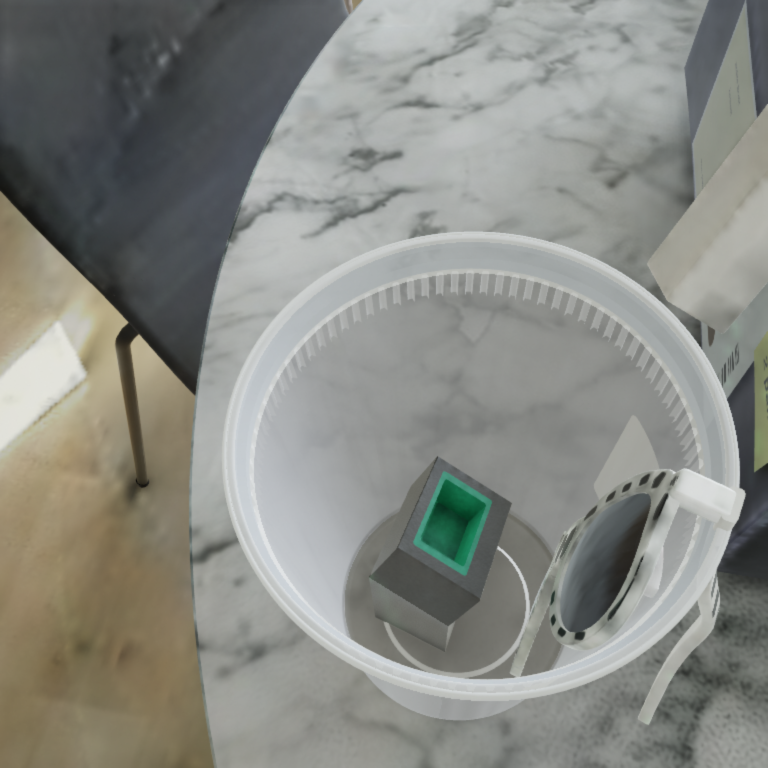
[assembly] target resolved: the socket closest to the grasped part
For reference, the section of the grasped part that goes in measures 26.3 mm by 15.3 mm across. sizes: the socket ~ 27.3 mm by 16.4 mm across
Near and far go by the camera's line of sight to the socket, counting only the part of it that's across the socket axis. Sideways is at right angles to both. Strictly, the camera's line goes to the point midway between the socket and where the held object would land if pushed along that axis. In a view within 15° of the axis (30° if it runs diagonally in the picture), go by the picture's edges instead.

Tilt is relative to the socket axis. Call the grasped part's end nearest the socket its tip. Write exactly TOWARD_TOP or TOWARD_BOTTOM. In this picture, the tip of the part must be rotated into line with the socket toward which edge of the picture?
TOWARD_TOP
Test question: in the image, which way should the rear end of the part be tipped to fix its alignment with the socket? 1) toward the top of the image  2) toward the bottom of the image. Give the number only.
2
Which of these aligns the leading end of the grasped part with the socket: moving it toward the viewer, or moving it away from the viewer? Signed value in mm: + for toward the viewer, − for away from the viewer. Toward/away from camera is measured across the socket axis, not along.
0.5
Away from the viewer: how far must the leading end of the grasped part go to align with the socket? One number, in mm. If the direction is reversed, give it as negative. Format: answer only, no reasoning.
-0.5
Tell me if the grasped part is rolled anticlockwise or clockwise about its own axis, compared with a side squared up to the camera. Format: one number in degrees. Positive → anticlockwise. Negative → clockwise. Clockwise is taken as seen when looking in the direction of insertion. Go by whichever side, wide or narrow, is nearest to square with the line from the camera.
21
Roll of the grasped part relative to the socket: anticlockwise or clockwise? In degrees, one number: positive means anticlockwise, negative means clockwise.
5
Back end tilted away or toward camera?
away
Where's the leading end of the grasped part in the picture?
(682, 297)
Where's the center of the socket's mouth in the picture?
(454, 521)
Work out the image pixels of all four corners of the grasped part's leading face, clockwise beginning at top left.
(645, 263), (696, 295), (723, 336), (665, 300)
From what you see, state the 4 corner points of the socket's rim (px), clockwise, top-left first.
(445, 478), (486, 504), (463, 567), (419, 539)
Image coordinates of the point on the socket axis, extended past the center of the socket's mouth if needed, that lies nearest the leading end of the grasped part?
(681, 298)
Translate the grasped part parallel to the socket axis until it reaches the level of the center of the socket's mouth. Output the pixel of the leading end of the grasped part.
(455, 520)
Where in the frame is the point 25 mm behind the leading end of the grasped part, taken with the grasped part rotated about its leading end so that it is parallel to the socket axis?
(761, 219)
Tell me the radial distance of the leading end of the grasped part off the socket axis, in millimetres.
0.5 mm
